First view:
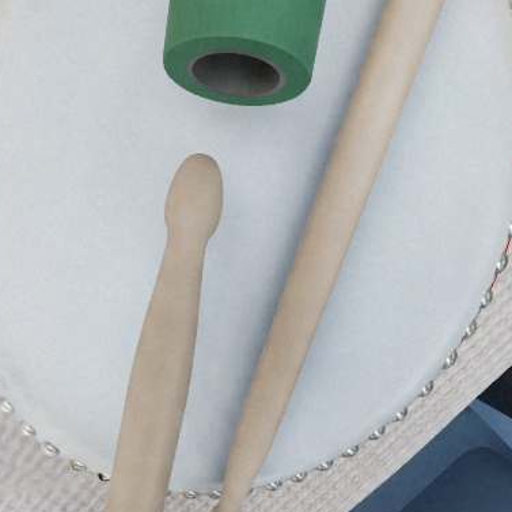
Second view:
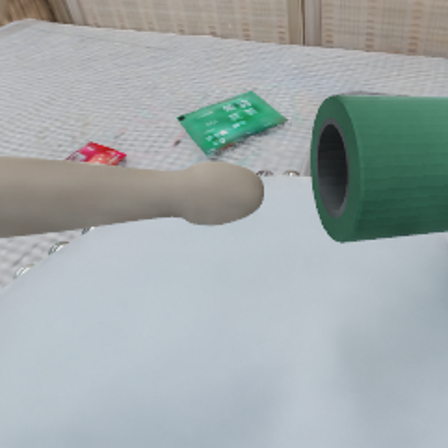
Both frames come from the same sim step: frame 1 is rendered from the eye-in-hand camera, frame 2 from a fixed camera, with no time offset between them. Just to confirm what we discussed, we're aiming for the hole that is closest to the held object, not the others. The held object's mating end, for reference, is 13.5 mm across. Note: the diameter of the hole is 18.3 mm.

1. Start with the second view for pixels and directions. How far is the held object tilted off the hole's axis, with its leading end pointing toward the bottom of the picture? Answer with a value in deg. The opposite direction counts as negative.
+2.5
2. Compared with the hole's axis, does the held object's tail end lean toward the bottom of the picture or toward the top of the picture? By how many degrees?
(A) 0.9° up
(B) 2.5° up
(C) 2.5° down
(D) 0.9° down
B
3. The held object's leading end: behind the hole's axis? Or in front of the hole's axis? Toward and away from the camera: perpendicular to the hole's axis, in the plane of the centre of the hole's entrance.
Behind
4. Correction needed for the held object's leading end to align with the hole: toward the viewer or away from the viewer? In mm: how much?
8.0 mm toward
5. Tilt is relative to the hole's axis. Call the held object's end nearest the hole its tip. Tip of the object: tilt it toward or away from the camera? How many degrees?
Away, 2.0°
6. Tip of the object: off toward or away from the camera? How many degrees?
Toward, 2.0°
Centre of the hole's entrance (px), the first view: [235, 75]
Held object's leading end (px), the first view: [203, 155]
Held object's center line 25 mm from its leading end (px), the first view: [181, 270]
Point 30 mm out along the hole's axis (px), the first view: [211, 232]
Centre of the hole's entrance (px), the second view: [330, 167]
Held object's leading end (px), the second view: [263, 192]
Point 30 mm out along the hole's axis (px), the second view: [181, 174]
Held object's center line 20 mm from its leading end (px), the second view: [167, 193]
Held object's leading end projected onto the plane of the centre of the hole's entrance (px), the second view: [320, 188]
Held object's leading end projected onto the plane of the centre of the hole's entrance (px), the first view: [213, 89]
